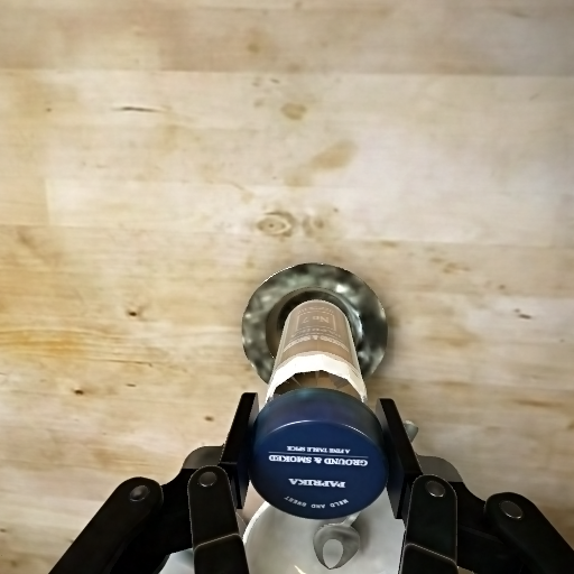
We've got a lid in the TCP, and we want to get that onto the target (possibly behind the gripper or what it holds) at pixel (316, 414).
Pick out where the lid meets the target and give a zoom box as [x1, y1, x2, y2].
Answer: [210, 330, 420, 540]
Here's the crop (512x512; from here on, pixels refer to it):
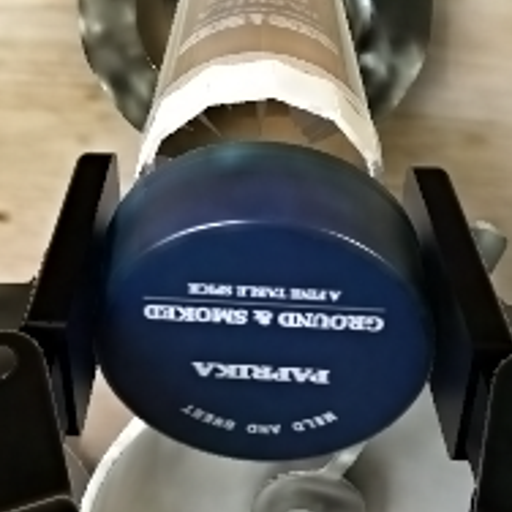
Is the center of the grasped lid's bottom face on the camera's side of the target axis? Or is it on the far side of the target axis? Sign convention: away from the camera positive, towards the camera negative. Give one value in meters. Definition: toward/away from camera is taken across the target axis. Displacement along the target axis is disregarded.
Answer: 0.0018
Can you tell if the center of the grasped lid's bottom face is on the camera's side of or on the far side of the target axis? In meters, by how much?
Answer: far side, 0.0018 m
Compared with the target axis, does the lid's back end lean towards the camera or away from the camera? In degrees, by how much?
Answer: away, 10.0°
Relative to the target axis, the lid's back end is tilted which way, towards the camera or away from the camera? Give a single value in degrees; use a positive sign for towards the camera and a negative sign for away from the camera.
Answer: -10.0
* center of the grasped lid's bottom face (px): (260, 266)
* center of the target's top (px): (259, 207)
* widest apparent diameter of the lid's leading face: 318 px
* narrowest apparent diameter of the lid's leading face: 235 px
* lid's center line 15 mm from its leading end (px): (261, 346)
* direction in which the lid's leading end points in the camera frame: [0.07, -0.40, 0.91]
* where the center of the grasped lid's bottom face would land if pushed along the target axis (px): (259, 216)
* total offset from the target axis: 0.0018 m
